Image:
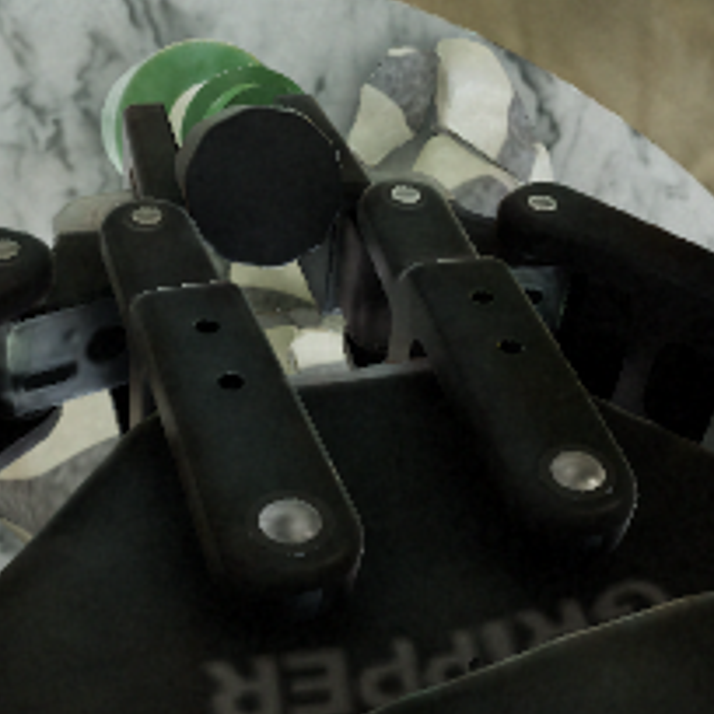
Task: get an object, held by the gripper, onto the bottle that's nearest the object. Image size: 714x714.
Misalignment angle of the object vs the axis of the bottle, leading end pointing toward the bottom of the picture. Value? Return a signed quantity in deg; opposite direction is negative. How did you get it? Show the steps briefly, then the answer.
Leading end at (245, 180)
10 mm back along its center line: (258, 186)
If it were straight, that would be at (257, 185)
The difference has a component of 0.6 px toward the bottom of the picture
At about 7.12 px/mm, that's 0.6 / 7.12 = 0.1 mm
Its tail end leans asin(0.1 / 10) = 1° that way, so its leading end points toward the top of the picture
=> -1
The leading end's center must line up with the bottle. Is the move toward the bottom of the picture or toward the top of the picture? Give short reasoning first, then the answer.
Leading end at (245, 180), bottle at (267, 139)
Gap along the axis ≈ 29.1 mm
Pushed straight on, it lands at (216, 169)
Its miss has a component of 28.8 px toward the bottom of the picture
Scale that way ≈ 5.56 px/mm
Offset = 28.8 / 5.56 = 5.2 mm
=> up
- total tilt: 1°
